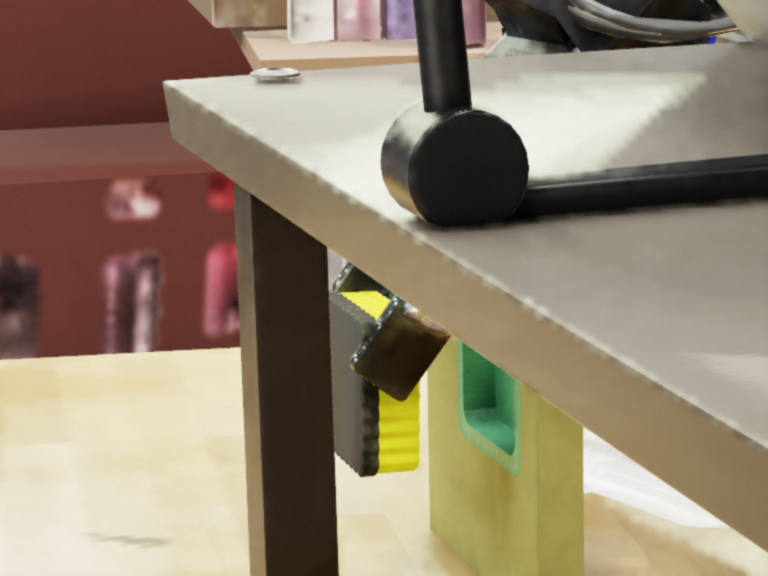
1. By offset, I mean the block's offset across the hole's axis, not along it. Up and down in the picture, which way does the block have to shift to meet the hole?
Up
